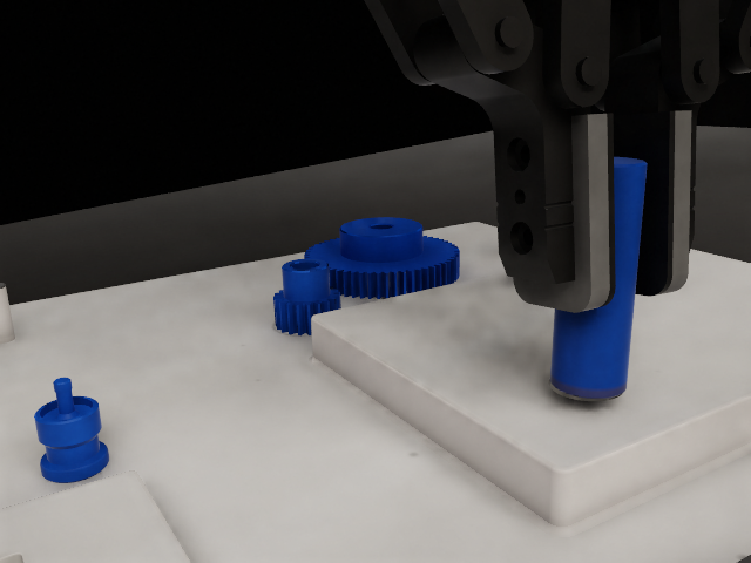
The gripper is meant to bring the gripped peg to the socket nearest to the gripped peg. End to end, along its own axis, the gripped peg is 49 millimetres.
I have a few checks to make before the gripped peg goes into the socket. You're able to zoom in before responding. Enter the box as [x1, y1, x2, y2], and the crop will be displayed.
[490, 320, 670, 500]
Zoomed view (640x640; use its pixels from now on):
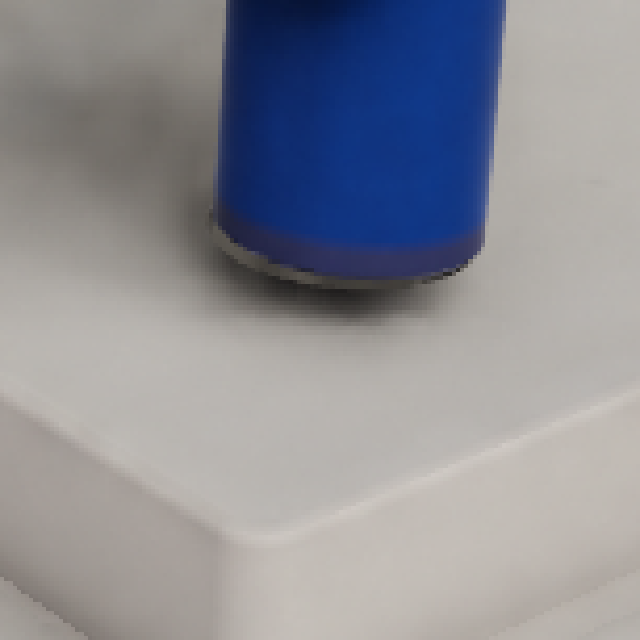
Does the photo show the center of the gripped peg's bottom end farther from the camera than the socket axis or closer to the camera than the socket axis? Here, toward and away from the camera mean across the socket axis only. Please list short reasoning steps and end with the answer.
Bottom at x=346, y=230, socket at x=341, y=229
Gap along the axis ≈ 4.1 mm
Pushed straight in, it lands at x=343, y=291
Its miss has a component of 61.5 px closer to the camera
Scale that way ≈ 6.77 px/mm
Offset = 61.5 / 6.77 = 9.1 mm
Answer: closer
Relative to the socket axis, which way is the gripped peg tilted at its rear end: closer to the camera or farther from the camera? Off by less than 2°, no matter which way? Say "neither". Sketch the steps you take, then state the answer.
If it were straight, the gripped peg would be seen about 65° from end-on
It's seen about 68° from end-on
Its rear end leans 68 - 65 = 3° farther from the camera, so its bottom points closer to the camera
Answer: farther
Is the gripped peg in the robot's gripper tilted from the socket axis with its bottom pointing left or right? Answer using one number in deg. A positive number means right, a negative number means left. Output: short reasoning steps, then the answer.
Bottom at x=346, y=230
10 mm back along its center line: x=358, y=76
If it were straight, that would be at x=355, y=79
The difference has a component of 3.3 px right
At about 17.2 px/mm, that's 3.3 / 17.2 = 0.2 mm
Its rear end leans asin(0.2 / 10) = 1° that way, so its bottom points left
Answer: -1
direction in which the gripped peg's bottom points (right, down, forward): [0.00, 0.97, 0.26]
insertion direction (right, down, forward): [0.03, 0.95, 0.30]
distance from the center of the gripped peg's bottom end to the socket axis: 9.1 mm
